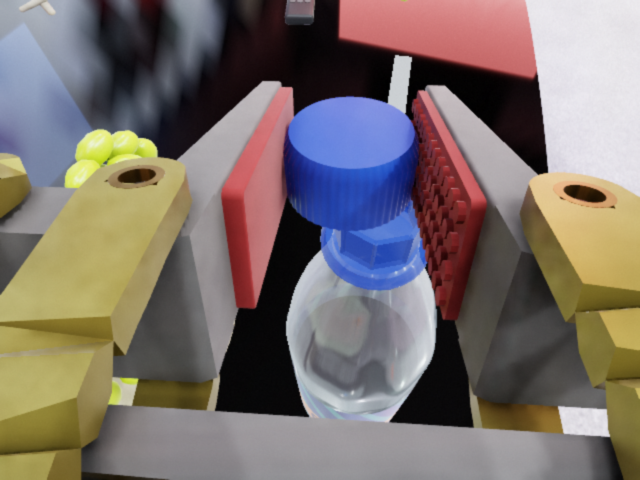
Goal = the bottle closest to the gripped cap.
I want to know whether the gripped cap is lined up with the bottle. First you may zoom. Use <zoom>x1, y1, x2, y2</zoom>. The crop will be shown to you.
<zoom>220, 100, 460, 340</zoom>
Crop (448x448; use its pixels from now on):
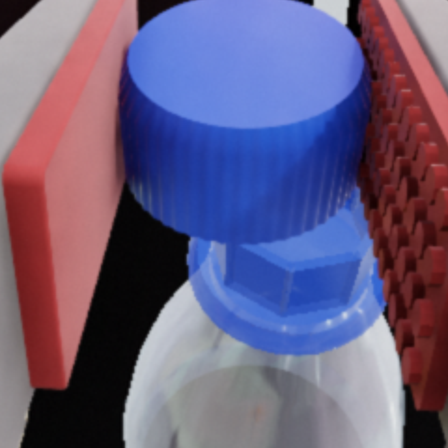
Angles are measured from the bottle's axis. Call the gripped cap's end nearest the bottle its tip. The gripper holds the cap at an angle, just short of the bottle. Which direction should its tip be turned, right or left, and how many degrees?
Left, 2 degrees
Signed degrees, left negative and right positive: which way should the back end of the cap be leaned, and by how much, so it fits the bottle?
+2°
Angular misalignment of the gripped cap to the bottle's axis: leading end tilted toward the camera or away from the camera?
Toward
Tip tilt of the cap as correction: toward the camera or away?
As correction, the tip should be tilted 10° away from the camera.
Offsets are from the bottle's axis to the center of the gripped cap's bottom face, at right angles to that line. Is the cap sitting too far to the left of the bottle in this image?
Yes
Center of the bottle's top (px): [301, 195]
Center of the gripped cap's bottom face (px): [240, 160]
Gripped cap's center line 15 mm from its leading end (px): [244, 61]
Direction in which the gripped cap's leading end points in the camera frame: [0.02, 0.67, 0.74]
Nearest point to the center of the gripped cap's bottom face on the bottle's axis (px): [307, 163]
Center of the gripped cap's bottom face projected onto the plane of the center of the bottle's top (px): [238, 192]
